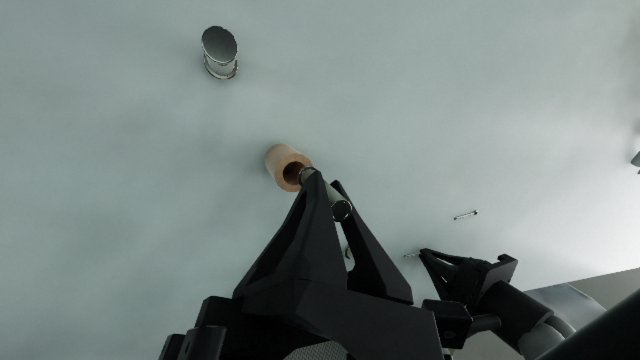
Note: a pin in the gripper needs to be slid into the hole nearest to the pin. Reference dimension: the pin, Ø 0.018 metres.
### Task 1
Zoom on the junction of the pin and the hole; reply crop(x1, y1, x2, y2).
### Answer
crop(240, 120, 350, 230)
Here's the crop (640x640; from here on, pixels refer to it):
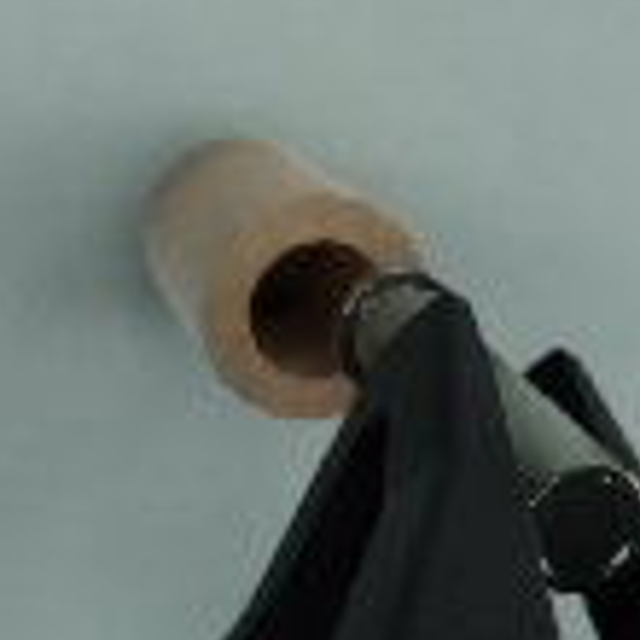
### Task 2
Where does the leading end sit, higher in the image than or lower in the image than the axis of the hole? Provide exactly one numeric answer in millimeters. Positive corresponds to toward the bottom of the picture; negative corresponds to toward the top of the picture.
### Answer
-0.3
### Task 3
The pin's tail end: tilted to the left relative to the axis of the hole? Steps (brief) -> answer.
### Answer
Leading end at (397, 330)
50 mm back along its center line: (534, 476)
If it were straight, that would be at (564, 476)
The difference has a component of 29.5 px to the left
At about 9.4 px/mm, that's 29.5 / 9.4 = 3.1 mm
Its tail end leans asin(3.1 / 50) = 4° that way, so its leading end points to the right
So: yes
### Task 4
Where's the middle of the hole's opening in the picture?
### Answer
(320, 311)
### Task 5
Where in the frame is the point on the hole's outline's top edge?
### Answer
(317, 240)
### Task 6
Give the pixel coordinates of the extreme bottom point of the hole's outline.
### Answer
(322, 379)
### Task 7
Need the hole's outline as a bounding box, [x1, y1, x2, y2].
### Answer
[248, 240, 388, 379]
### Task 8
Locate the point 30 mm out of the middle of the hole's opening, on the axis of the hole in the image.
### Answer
(390, 380)
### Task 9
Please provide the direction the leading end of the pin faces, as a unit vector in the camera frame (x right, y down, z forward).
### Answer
[-0.32, -0.30, 0.90]
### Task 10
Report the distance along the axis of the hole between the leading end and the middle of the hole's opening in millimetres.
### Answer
12.8 mm
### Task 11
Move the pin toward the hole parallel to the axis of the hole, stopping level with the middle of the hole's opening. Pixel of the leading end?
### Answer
(367, 303)
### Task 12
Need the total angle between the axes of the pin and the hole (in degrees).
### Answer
4
